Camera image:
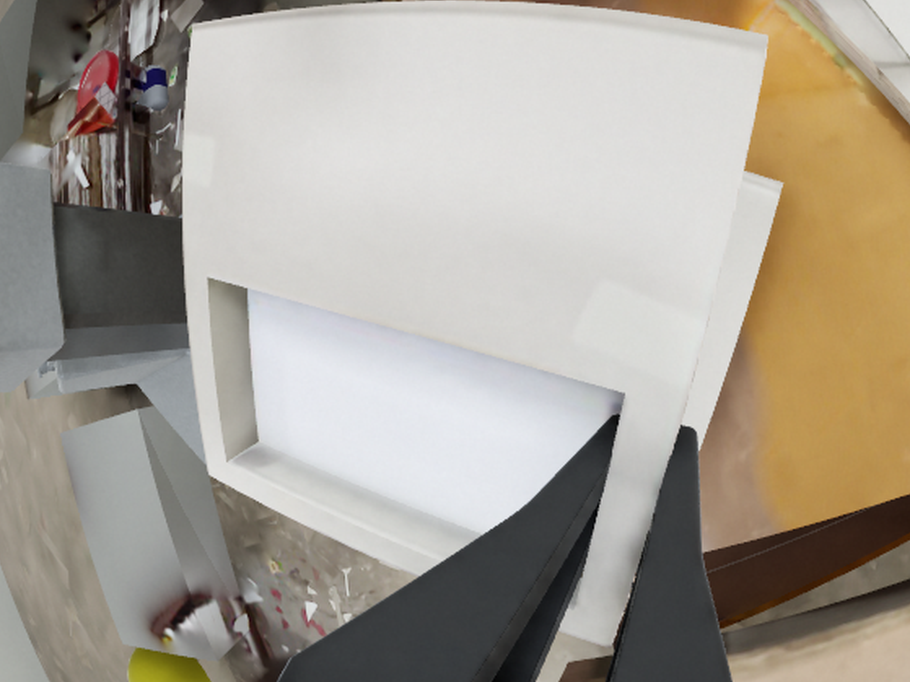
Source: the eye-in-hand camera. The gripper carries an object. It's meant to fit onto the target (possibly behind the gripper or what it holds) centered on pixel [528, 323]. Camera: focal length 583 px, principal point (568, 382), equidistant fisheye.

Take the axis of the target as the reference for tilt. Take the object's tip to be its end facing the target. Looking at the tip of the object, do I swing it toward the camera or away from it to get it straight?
Away

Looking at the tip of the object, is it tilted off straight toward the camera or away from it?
Toward

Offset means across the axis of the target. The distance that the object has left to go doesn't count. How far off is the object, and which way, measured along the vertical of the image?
5.3 mm toward the top

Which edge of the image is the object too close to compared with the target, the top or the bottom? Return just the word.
top

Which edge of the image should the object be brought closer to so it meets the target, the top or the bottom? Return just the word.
bottom

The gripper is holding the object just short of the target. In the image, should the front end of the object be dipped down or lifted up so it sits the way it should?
down

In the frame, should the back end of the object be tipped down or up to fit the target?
up

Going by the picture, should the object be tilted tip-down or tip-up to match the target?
tip-down

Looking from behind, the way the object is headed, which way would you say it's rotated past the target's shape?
Counterclockwise.

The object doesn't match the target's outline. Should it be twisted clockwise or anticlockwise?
clockwise

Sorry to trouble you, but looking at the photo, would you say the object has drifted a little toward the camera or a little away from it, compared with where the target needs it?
away

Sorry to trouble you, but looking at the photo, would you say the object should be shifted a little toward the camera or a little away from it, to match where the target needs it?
toward

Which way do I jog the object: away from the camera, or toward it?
toward
